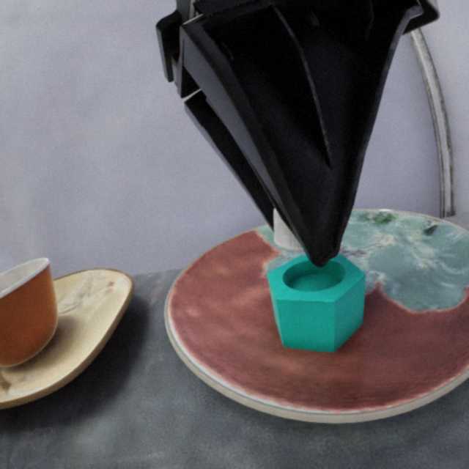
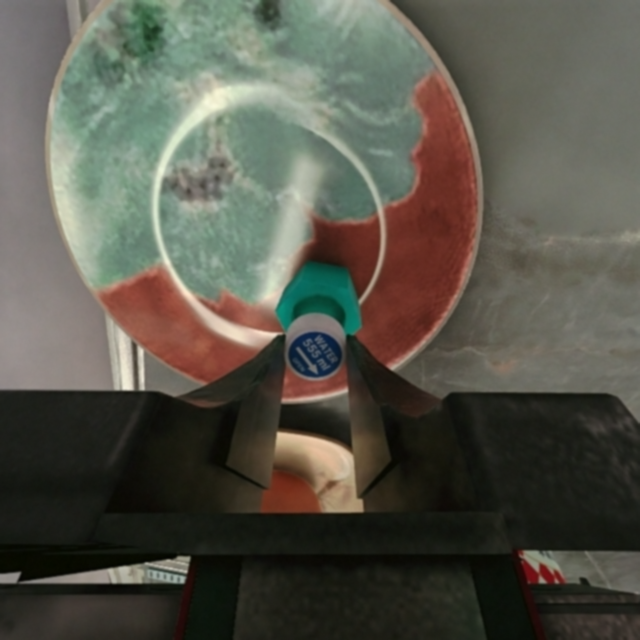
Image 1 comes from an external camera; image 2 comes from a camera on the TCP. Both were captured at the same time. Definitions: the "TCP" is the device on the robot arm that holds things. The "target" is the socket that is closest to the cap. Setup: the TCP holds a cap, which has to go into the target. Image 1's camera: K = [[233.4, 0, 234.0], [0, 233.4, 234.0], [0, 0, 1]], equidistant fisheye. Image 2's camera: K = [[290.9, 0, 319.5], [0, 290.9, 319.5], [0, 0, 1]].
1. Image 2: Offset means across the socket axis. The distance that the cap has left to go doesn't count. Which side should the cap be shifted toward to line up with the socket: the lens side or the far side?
the lens side
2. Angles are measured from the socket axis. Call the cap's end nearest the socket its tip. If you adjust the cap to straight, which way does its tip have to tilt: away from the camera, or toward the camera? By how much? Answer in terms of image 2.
Toward the camera, 7 degrees
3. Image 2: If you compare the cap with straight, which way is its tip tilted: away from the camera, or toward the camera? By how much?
Away from the camera, 7 degrees
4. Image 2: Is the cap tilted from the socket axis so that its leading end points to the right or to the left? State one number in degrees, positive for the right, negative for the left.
-3
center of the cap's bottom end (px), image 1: [307, 238]
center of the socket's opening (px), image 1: [314, 273]
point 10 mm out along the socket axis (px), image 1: [312, 254]
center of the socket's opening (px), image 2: [318, 319]
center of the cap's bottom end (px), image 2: [315, 340]
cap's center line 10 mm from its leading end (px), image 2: [315, 350]
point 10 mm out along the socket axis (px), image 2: [316, 328]
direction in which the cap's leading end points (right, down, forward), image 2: [0.00, -0.41, 0.91]
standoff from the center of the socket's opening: 18.4 mm
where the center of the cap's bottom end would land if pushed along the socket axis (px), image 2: [318, 321]
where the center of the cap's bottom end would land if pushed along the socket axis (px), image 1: [311, 274]
